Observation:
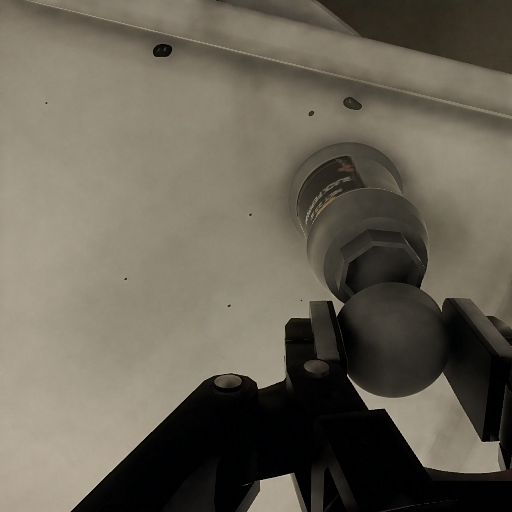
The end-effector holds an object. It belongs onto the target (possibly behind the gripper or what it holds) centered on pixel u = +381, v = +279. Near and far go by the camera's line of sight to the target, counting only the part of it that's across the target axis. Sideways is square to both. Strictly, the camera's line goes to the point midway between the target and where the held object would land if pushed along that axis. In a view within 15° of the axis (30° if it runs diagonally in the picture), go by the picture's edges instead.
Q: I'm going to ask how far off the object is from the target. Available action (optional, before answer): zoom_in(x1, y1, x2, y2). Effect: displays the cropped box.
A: zoom_in(282, 190, 512, 420)
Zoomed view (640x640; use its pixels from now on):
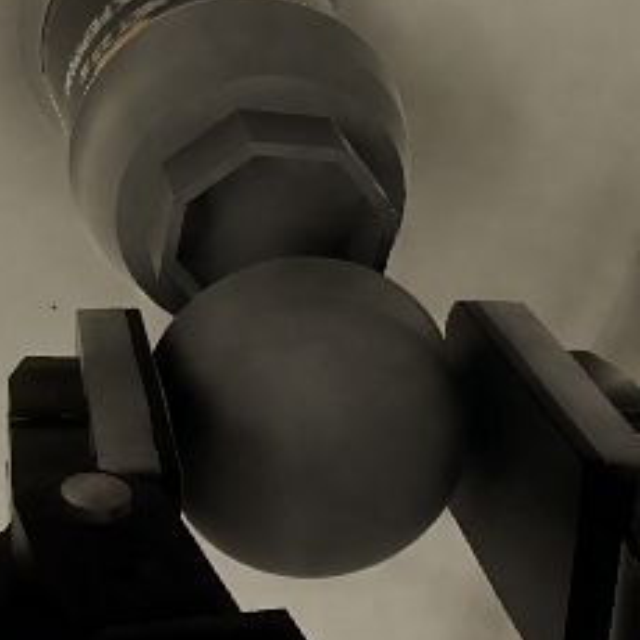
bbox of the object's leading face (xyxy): [142, 257, 454, 538]
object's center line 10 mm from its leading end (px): (317, 449)

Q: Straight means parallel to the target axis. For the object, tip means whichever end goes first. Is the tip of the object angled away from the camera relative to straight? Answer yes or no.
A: yes
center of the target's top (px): (277, 248)
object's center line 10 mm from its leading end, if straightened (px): (320, 460)
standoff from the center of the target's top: 10.5 mm
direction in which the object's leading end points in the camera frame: [0.02, -0.32, 0.95]
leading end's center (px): (297, 402)
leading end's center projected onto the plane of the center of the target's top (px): (275, 347)

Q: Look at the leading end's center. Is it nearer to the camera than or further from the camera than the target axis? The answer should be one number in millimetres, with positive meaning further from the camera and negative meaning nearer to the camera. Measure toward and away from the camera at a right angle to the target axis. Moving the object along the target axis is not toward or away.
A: 11.1

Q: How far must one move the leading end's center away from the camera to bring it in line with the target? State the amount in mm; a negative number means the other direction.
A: -11.1
